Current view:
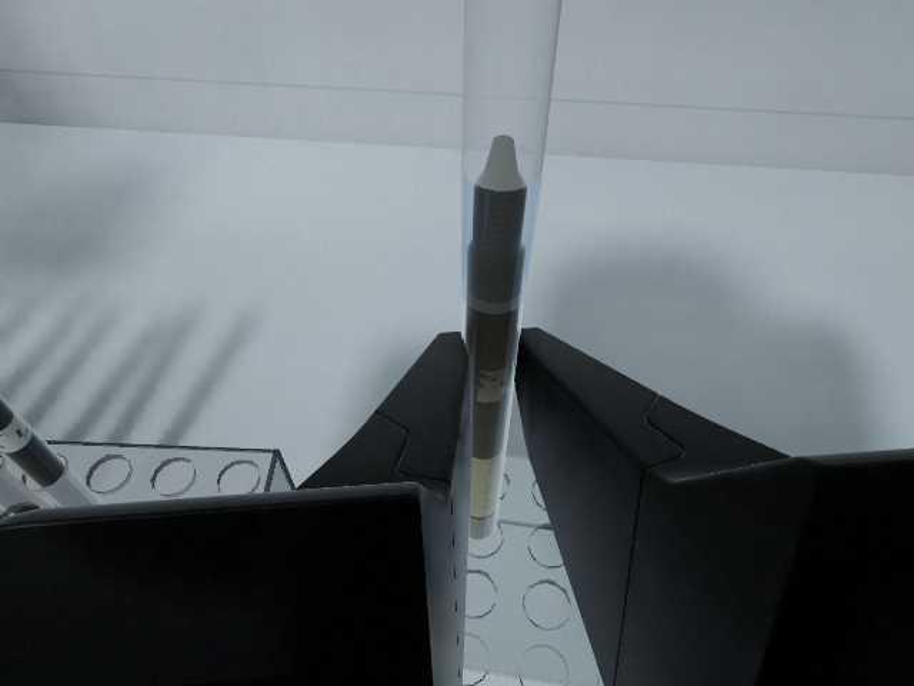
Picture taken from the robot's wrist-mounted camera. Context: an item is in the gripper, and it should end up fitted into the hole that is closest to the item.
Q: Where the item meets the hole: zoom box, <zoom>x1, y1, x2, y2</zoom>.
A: <zoom>390, 430, 560, 600</zoom>
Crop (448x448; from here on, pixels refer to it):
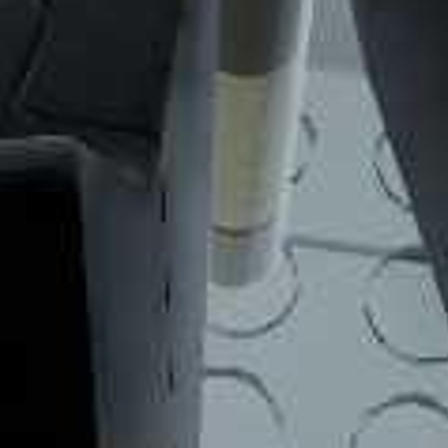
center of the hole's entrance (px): x=239, y=276
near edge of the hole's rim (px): x=238, y=332
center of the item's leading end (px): x=233, y=246
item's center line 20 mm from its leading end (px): x=239, y=152
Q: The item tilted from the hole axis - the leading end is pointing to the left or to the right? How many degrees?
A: left, 0.9°
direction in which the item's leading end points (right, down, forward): [0.00, 0.63, 0.78]
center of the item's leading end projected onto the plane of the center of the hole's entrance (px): x=232, y=291
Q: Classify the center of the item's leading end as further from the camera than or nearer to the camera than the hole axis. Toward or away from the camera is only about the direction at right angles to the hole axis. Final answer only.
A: nearer
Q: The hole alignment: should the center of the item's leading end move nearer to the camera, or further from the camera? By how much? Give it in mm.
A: further, 2 mm
